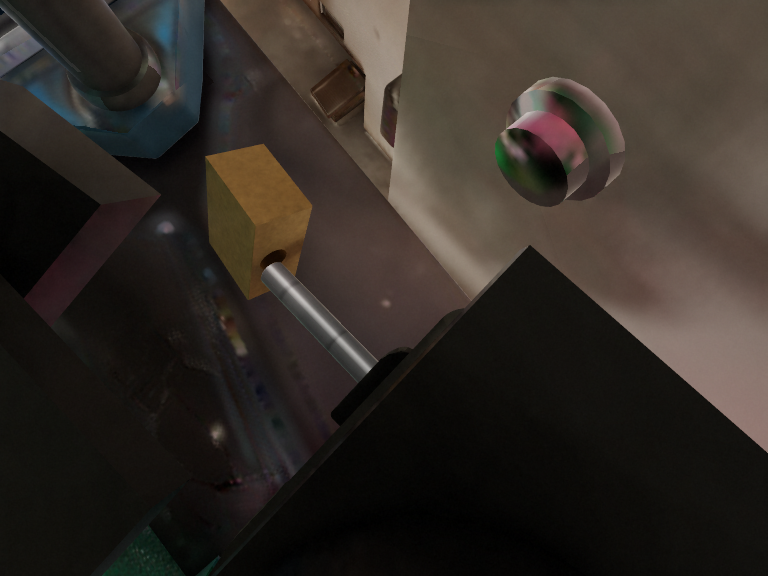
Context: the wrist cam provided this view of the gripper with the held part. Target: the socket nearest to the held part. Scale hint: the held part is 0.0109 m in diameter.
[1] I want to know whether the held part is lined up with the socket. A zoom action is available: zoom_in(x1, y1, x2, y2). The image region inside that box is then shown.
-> zoom_in(230, 240, 340, 350)
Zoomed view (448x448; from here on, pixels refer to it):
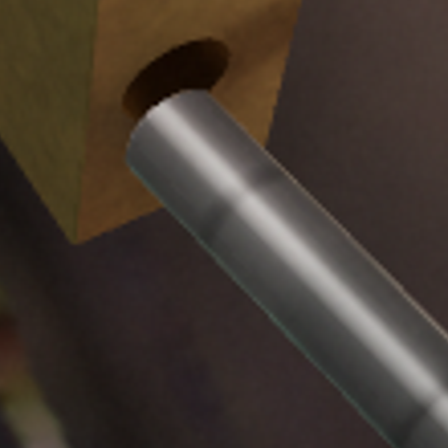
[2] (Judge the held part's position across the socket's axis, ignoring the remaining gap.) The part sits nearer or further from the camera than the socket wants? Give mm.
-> Further, 1.7 mm.
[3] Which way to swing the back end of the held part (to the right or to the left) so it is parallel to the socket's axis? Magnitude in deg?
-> left, 8°
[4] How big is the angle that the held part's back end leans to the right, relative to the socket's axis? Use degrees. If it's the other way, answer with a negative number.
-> 8
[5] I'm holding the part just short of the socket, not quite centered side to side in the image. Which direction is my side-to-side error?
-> Leftward.
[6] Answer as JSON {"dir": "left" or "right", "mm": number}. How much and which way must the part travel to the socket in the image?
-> {"dir": "right", "mm": 3.6}
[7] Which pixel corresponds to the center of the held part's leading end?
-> (166, 126)
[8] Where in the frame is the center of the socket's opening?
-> (177, 80)
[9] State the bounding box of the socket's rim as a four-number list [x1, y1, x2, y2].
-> [121, 38, 230, 120]
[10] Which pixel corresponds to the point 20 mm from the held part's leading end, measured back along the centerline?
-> (295, 260)
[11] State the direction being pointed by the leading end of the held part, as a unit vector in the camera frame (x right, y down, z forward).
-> [-0.70, -0.67, 0.24]
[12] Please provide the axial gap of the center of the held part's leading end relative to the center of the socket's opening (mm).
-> 2.7 mm
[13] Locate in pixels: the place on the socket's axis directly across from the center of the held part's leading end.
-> (191, 100)
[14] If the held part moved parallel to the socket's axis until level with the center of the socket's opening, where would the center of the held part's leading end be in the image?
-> (151, 106)
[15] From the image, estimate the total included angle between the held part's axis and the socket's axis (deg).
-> 8°
